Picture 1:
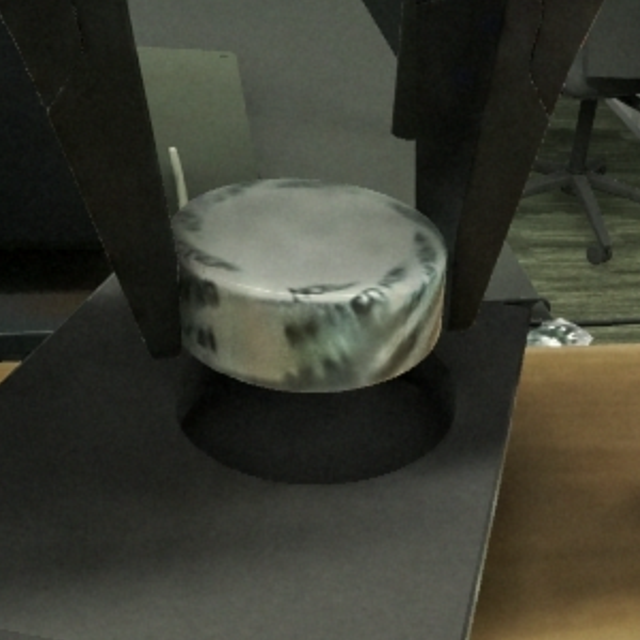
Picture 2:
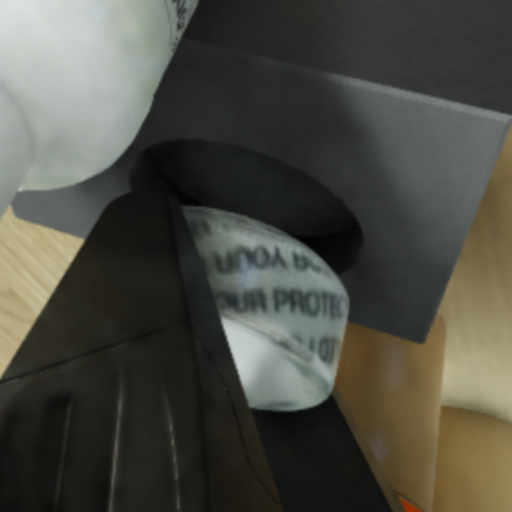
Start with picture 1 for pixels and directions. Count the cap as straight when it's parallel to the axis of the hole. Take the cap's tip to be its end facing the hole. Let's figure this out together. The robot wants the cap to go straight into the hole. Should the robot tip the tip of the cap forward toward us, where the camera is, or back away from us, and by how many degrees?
Back away from us, 2 degrees.
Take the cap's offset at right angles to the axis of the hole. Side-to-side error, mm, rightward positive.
-1.8 mm
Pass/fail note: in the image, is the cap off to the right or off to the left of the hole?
Off to the left
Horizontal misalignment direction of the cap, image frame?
left
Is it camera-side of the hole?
No.
